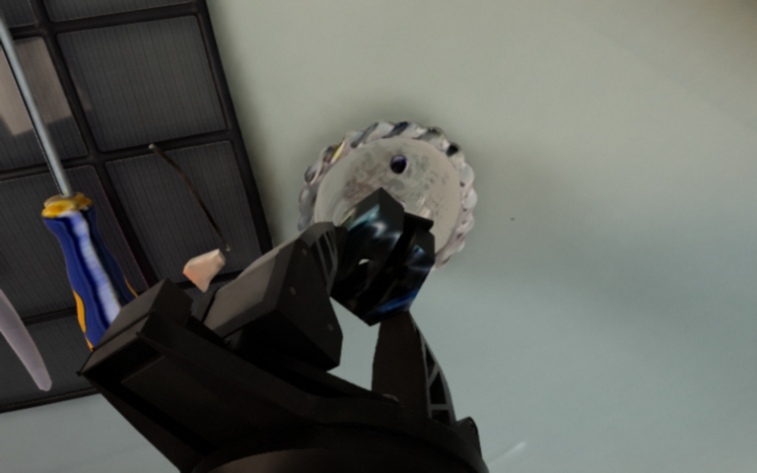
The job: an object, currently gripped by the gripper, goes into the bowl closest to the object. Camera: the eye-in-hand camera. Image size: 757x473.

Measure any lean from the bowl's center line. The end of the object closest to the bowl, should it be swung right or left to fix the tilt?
It should be swung left.

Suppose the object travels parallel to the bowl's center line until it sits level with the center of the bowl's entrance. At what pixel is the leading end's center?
[369, 222]

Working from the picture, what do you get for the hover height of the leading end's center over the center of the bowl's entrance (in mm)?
28.2

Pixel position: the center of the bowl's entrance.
[389, 212]

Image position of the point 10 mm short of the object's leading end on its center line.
[376, 263]

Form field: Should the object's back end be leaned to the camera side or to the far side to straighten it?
The back end should be leaned 3.6° to the camera side.

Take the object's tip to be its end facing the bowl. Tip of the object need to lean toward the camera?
No

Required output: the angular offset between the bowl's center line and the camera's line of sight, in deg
25.8

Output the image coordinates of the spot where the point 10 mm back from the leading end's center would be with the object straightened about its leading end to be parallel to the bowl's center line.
[382, 260]

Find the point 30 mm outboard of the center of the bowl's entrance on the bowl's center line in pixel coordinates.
[401, 239]

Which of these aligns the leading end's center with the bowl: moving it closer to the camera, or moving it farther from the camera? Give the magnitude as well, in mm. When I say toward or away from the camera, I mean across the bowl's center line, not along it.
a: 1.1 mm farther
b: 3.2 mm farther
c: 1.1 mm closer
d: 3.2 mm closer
c

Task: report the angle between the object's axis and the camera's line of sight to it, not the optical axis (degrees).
36.8

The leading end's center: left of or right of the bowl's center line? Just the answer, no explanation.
Left

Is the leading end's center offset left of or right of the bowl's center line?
Left

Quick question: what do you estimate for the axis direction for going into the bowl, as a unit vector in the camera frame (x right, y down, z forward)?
[-0.16, -0.44, 0.88]

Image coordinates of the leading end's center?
[378, 249]

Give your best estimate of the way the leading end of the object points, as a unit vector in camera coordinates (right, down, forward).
[0.09, -0.57, 0.82]

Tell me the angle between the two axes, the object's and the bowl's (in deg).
16.6
